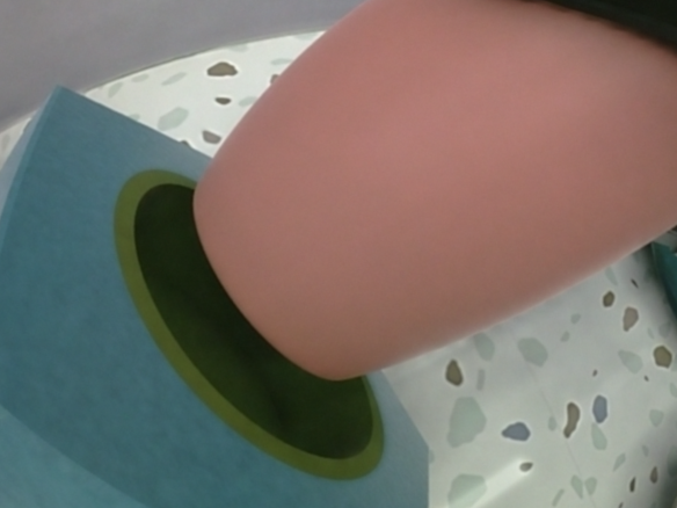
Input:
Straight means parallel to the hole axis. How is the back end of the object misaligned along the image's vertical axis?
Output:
Tilted down
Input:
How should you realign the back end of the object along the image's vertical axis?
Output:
Tilt it up
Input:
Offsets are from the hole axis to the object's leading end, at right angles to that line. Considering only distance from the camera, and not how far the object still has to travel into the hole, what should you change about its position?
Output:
Move it closer to the camera
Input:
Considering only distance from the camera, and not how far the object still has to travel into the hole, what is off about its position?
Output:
It is too far from the camera
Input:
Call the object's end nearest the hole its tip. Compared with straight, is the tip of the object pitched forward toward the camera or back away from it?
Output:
The tip is pitched back away from the camera.
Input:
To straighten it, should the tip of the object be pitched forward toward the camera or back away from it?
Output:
The tip should be pitched forward toward the camera.
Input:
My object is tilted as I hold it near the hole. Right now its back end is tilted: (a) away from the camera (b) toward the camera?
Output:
b
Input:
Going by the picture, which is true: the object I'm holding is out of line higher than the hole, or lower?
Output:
higher
